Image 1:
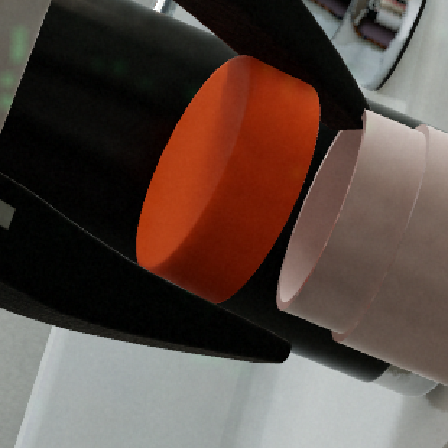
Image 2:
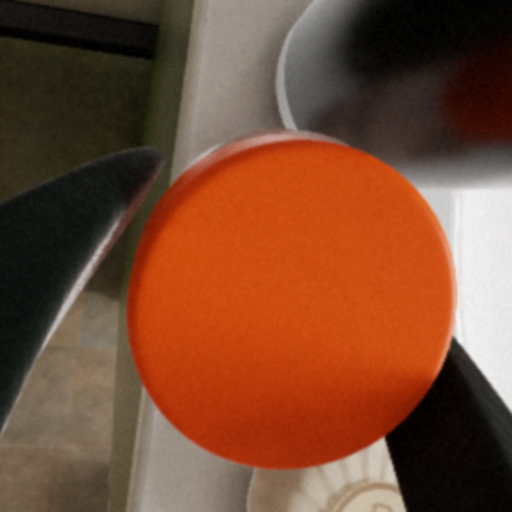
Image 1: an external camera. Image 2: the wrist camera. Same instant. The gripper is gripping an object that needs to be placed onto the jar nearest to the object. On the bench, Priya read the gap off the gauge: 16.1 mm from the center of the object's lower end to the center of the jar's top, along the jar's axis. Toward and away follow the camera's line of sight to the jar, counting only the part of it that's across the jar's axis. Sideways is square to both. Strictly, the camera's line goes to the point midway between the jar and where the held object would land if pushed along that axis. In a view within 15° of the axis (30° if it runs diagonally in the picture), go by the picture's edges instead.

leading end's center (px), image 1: [259, 194]
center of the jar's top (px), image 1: [320, 208]
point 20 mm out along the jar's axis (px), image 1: [241, 176]
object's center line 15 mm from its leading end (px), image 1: [201, 167]
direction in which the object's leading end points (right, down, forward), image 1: [0.86, 0.40, 0.30]
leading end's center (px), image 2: [280, 279]
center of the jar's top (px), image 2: [297, 244]
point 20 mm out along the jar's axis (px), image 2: [328, 254]
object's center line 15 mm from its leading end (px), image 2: [298, 306]
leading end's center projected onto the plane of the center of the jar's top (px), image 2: [261, 268]
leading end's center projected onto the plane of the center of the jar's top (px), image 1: [323, 220]
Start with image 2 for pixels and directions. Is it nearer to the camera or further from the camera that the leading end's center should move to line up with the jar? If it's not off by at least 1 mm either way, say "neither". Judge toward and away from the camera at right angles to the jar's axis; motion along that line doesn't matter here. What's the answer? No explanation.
further
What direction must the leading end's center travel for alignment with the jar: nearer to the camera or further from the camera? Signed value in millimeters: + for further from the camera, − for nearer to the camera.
5
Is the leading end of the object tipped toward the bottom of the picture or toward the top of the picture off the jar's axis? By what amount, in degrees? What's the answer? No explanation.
up, 9°
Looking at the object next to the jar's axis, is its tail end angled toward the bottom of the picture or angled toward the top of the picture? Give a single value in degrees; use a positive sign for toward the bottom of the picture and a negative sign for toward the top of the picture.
9
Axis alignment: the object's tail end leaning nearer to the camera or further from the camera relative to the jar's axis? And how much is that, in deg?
0°
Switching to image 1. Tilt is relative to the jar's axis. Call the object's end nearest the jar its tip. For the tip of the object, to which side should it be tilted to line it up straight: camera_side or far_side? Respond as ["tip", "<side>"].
["tip", "camera_side"]
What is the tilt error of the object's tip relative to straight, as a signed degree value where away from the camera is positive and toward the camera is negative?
+8°
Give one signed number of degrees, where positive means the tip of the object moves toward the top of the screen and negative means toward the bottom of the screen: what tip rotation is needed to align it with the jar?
3
